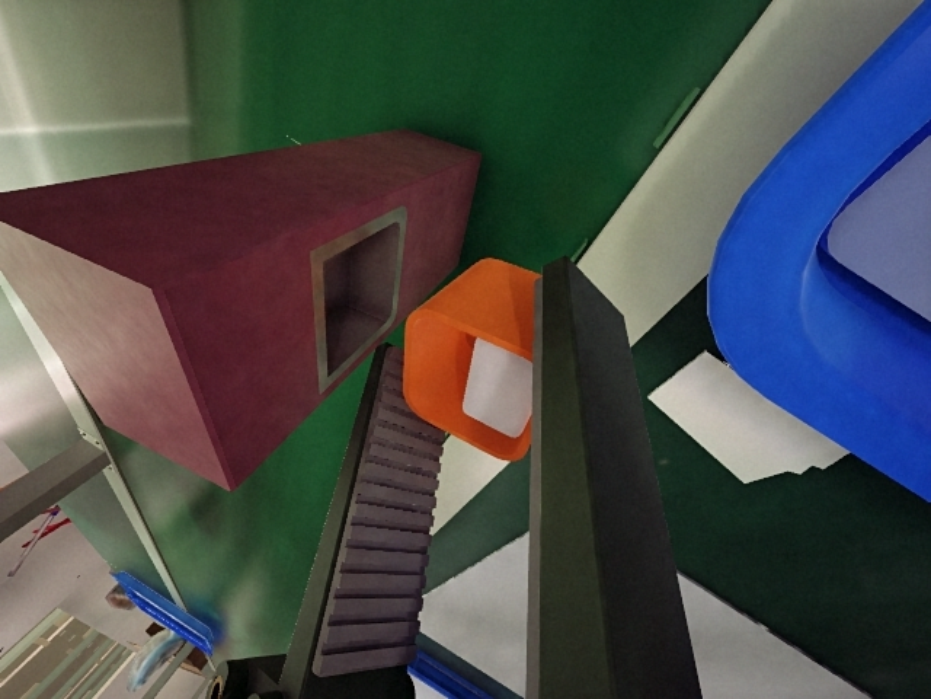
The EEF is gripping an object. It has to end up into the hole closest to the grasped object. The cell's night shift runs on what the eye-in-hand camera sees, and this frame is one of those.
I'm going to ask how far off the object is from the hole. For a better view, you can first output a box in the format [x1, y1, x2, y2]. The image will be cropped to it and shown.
[260, 130, 600, 470]
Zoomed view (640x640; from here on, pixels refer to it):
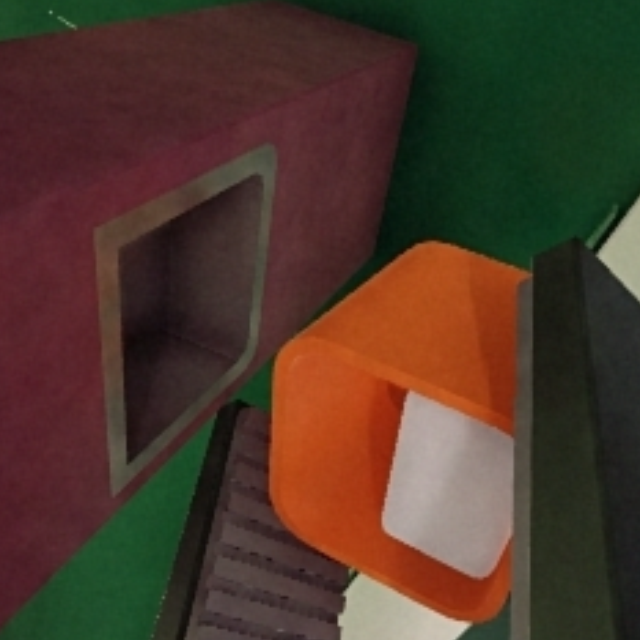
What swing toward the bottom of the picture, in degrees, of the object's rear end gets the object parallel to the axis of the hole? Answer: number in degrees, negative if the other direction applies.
-2
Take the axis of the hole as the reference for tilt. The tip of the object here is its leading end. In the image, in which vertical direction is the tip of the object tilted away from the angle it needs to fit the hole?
Up
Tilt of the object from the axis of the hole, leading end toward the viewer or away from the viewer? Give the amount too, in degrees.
Away, 8 degrees
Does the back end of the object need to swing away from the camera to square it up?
Yes
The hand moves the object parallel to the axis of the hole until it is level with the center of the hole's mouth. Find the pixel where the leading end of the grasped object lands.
(197, 313)
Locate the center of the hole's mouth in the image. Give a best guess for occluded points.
(198, 313)
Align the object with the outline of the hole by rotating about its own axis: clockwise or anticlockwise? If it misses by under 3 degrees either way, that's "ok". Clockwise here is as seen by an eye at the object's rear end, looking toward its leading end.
ok
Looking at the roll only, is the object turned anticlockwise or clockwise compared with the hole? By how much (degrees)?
Anticlockwise, 2 degrees
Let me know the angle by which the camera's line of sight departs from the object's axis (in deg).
69 degrees
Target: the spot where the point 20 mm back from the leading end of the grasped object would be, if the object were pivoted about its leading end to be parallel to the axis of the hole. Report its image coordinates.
(475, 425)
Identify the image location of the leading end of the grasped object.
(339, 371)
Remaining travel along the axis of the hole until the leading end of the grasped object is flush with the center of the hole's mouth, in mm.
22.4 mm
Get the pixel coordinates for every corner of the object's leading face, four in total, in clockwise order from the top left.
(274, 339), (407, 240), (381, 391), (268, 509)
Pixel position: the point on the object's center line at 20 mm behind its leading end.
(472, 429)
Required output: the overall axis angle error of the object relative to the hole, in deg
8 degrees
